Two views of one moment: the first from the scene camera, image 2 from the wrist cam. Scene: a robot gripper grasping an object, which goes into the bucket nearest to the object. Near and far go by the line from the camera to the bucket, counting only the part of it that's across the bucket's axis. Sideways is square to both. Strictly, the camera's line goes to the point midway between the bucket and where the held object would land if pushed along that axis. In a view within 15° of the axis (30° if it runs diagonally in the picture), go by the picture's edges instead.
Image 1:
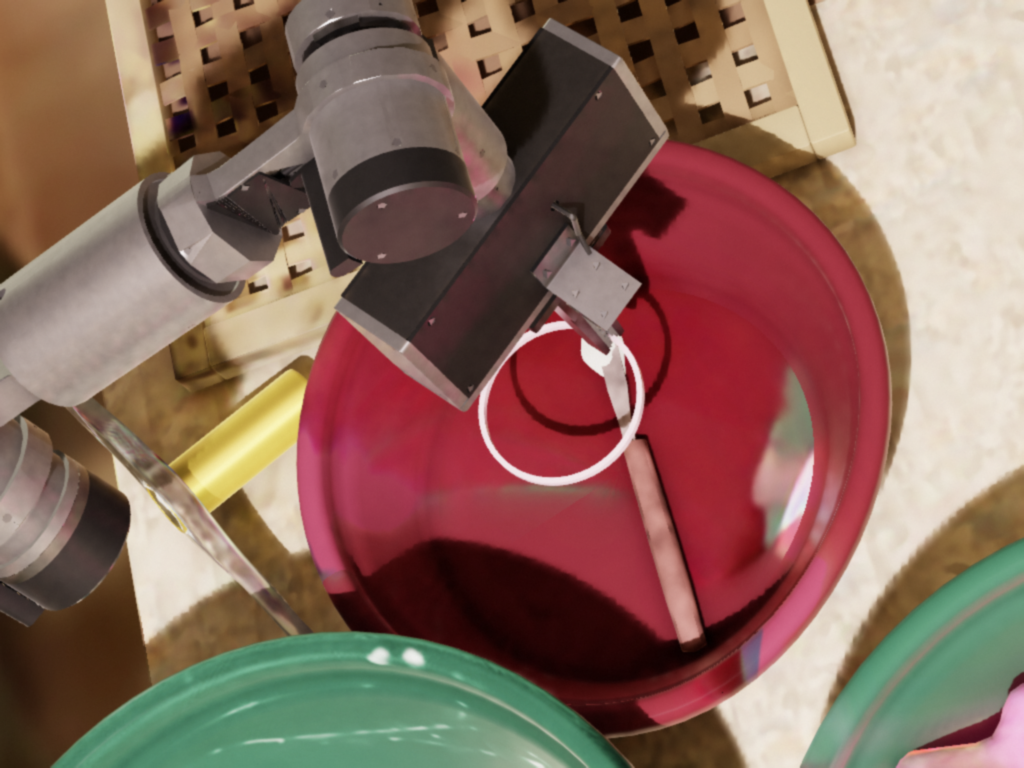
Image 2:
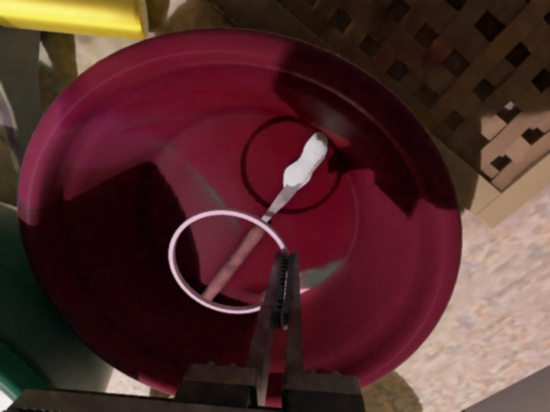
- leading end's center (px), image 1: (562, 403)
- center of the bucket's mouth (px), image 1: (581, 425)
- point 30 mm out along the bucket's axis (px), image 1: (563, 405)
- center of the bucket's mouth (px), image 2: (228, 275)
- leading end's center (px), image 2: (230, 263)
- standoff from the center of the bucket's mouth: 3.6 mm
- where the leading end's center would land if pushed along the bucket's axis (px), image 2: (231, 260)
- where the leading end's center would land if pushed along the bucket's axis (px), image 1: (564, 406)

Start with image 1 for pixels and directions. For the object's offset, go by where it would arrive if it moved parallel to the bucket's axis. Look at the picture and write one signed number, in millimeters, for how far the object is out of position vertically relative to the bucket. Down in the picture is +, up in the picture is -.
-11.6 mm

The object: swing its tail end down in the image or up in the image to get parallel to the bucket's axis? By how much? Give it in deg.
up, 1°
